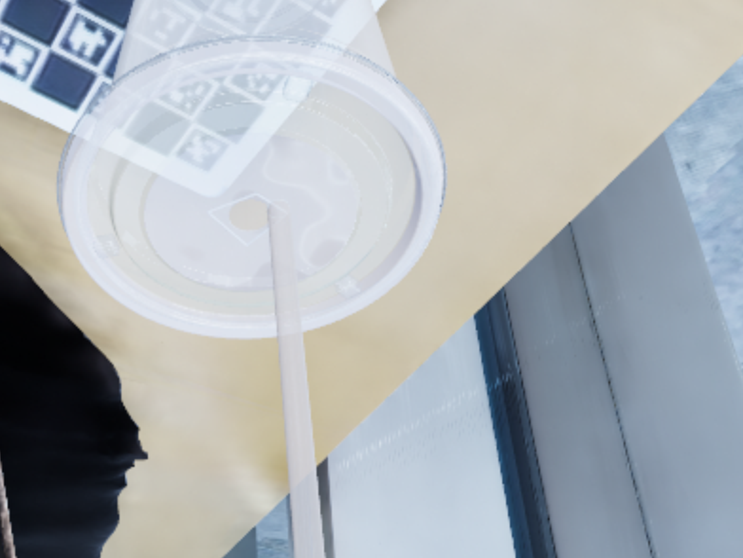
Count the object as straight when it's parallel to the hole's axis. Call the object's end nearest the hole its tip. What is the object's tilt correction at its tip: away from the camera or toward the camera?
The tip needs 5° toward the camera.
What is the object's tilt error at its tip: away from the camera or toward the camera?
The tip is off by 5° away from the camera.
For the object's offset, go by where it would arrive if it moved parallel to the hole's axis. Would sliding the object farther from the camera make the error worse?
No
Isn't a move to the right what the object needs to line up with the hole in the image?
No
